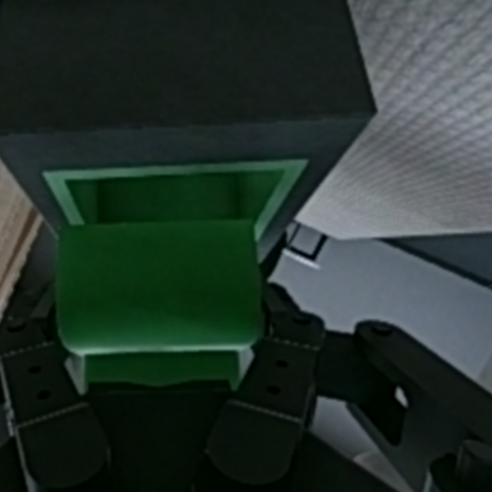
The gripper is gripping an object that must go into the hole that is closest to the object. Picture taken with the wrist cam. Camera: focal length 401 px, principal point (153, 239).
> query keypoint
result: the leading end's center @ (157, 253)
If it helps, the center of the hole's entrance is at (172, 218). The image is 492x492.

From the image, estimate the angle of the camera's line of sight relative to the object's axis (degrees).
71

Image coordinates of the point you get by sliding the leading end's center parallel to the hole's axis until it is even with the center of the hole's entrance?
(156, 233)

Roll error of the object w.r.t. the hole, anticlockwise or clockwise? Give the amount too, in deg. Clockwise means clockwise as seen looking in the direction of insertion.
0 degrees

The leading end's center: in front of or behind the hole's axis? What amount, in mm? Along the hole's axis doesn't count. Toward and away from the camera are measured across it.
15.3 mm behind

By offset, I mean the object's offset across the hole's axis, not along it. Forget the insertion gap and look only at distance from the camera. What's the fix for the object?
Move it toward the camera.

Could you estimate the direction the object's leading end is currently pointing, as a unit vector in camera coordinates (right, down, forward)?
[-0.02, -0.94, 0.35]

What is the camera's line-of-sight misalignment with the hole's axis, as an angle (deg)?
67

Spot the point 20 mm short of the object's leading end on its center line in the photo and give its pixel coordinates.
(158, 303)
